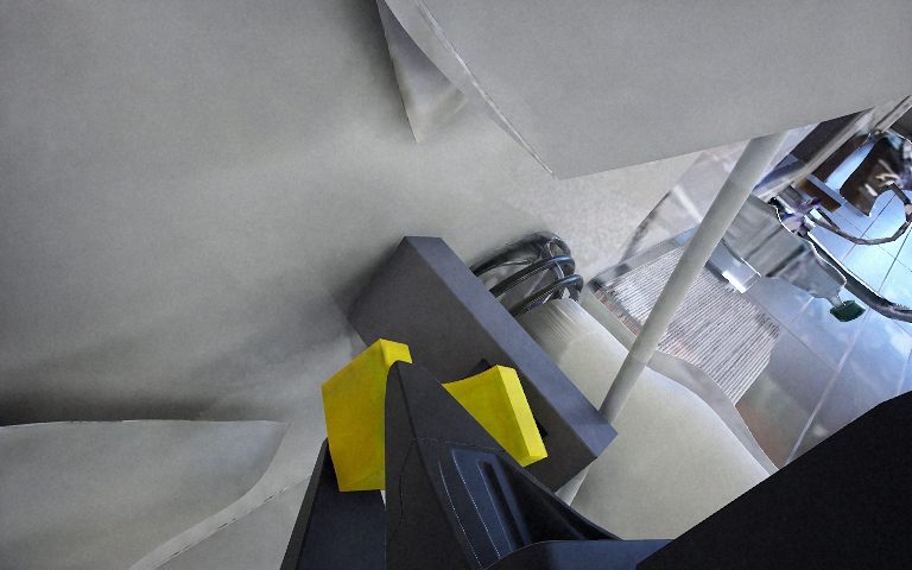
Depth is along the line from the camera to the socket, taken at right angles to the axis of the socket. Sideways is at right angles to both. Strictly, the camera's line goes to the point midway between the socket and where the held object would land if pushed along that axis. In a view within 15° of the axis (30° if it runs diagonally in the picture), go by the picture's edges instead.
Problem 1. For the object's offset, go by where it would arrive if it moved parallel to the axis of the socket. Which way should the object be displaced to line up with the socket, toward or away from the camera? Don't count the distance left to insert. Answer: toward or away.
away

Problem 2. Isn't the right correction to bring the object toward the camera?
No

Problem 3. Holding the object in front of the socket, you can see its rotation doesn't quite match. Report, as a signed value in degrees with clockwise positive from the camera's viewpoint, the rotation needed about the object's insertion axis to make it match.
-11 degrees

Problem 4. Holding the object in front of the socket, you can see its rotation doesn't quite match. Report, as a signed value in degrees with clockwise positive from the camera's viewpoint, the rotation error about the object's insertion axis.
+11 degrees

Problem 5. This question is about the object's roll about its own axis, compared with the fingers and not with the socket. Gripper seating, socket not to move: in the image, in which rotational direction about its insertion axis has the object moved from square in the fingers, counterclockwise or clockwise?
Clockwise

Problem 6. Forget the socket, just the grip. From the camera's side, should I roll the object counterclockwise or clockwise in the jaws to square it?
counterclockwise

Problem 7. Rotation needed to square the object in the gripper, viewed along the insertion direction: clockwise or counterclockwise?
Counterclockwise

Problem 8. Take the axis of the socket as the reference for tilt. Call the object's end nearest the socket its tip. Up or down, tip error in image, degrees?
Down 21°
